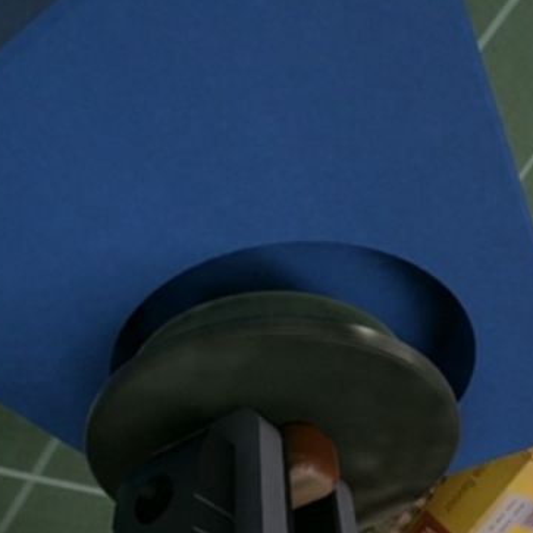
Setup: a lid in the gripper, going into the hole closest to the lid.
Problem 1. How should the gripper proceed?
Move the lid 0.004 m right. Then push it straight in.
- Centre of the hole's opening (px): x=292, y=389
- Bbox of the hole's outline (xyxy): [110, 240, 476, 481]
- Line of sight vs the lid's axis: 51°
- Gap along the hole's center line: 0.001 m
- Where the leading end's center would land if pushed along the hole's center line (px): x=269, y=391
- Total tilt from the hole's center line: 0°
